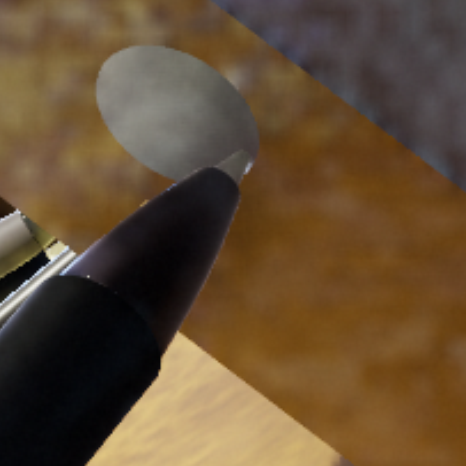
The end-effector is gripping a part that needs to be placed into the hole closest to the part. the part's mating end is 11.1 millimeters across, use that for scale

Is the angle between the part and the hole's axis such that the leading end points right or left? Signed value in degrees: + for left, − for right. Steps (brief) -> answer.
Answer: Leading end at (245, 154)
30 mm back along its center line: (35, 406)
If it were straight, that would be at (63, 422)
The difference has a component of 33.0 px left
At about 14.11 px/mm, that's 33.0 / 14.11 = 2.3 mm
Its back end leans asin(2.3 / 30) = 4° that way, so its leading end points right
So: -4
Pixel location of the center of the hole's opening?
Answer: (175, 117)
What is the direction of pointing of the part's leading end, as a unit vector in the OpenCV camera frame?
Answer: [0.60, -0.64, 0.48]
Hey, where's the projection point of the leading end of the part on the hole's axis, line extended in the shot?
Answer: (172, 121)
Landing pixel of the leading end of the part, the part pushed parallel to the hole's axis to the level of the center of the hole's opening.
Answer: (248, 149)
